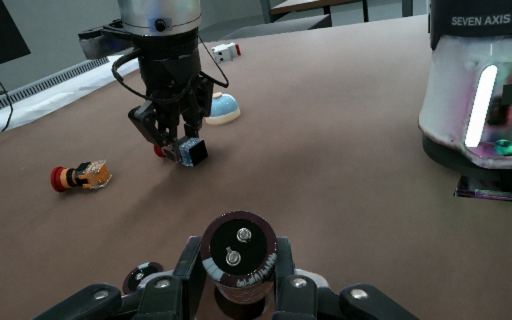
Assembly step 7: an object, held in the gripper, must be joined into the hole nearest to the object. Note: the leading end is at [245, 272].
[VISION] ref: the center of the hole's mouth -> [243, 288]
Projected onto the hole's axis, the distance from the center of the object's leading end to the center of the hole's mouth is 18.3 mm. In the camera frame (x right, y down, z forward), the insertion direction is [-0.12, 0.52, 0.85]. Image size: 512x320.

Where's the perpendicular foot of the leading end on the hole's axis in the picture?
[247, 280]

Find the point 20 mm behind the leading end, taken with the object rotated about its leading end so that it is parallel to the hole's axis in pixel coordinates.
[249, 261]

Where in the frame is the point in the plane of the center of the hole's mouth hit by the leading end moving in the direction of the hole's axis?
[241, 280]

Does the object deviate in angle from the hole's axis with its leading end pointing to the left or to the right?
Right

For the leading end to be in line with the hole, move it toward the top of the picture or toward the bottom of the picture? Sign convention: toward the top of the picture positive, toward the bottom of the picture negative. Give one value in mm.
-4

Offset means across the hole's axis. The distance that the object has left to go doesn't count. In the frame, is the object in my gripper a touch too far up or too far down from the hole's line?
up

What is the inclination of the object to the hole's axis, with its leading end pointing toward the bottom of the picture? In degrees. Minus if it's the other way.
-1.3
